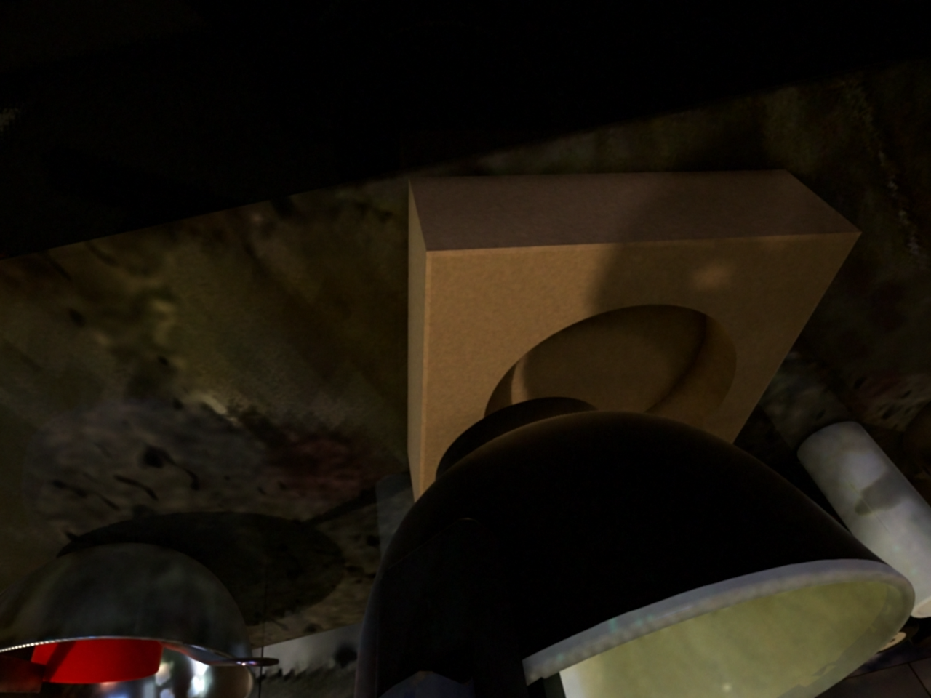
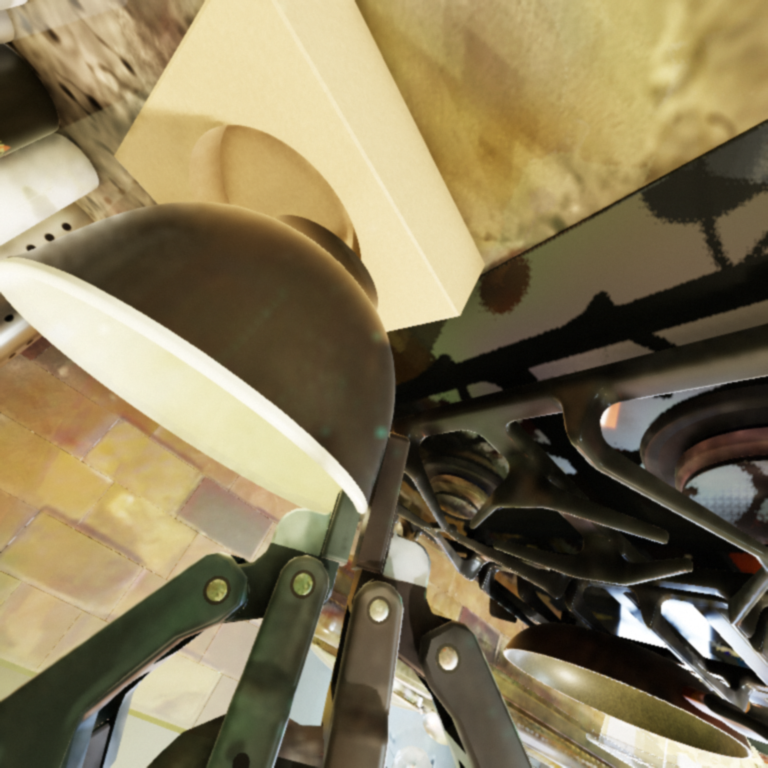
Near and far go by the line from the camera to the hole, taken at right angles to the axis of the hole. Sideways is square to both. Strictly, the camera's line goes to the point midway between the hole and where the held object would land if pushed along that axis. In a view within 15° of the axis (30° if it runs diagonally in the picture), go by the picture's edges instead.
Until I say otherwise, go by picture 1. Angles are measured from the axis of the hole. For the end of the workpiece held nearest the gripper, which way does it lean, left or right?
right
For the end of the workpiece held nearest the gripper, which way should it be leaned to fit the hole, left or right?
left
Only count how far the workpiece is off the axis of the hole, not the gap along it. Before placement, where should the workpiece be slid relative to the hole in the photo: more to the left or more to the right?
It should be slid more to the right.
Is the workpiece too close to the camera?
Yes.
